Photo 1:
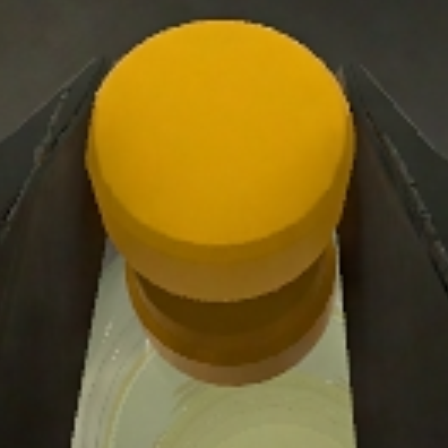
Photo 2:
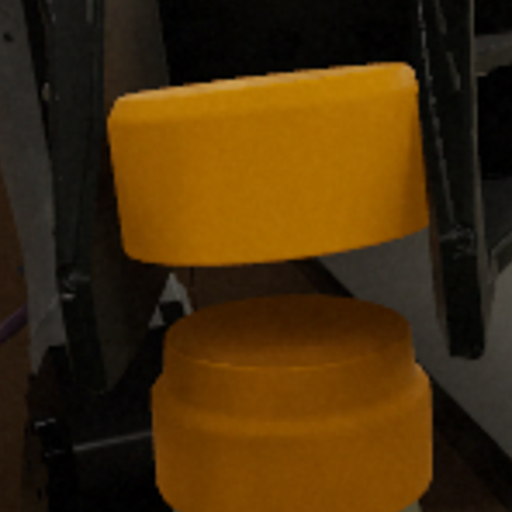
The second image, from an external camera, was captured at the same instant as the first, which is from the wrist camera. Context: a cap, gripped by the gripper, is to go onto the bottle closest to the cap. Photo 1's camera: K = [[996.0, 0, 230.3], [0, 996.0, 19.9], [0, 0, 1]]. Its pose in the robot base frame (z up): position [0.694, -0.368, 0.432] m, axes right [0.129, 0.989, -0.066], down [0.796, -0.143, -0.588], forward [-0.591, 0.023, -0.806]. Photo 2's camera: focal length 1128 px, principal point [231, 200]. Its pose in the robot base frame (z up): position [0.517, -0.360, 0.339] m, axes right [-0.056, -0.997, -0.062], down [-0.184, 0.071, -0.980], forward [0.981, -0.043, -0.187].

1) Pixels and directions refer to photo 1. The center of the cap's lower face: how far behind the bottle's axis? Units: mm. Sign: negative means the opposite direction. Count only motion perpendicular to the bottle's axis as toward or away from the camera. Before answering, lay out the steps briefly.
Photo 1: bottom at [221, 180], bottle at [227, 239]
Photo 2: bottom at [279, 231], bottle at [286, 326]
Let g be the gap along the axis, d the offset away from photo 1's camera, and s the offset to the right in photo 1
s ≈ 0.5 mm
In photo 1 it looks 7.6 mm out along the axis: 0.41 g + 0.91 d = 7.6
In photo 2 it looks 9.9 mm out along the axis: 0.95 g - 0.3 d - 0.03 s = 9.9
Solving: g = 11.4 mm, d = 3.2 mm
=> +3.2
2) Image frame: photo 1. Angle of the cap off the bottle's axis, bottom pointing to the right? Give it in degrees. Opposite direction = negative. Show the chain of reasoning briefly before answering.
Bottom at [221, 180]
10 mm back along its center line: [220, 147]
If it were straight, that would be at [215, 143]
The difference has a component of 4.2 px to the right
At about 8.03 px/mm, that's 4.2 / 8.03 = 0.5 mm
Its top leans asin(0.5 / 10) = 3° that way, so its bottom points to the left
=> -3
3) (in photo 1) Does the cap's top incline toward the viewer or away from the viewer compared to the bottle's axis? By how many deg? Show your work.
If it were straight, the cap would be seen about 27° from end-on
It's seen about 24° from end-on
Its top leans 27 - 24 = 3° toward the viewer, so its bottom points away from the viewer
=> 3 degrees toward
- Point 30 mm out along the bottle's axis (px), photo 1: [209, 132]
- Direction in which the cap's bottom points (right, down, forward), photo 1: [0.01, 0.55, 0.84]
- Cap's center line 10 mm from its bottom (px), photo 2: [268, 137]
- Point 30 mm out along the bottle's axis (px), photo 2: [271, 52]
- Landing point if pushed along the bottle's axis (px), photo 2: [285, 335]
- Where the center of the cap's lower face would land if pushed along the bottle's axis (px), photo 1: [227, 217]
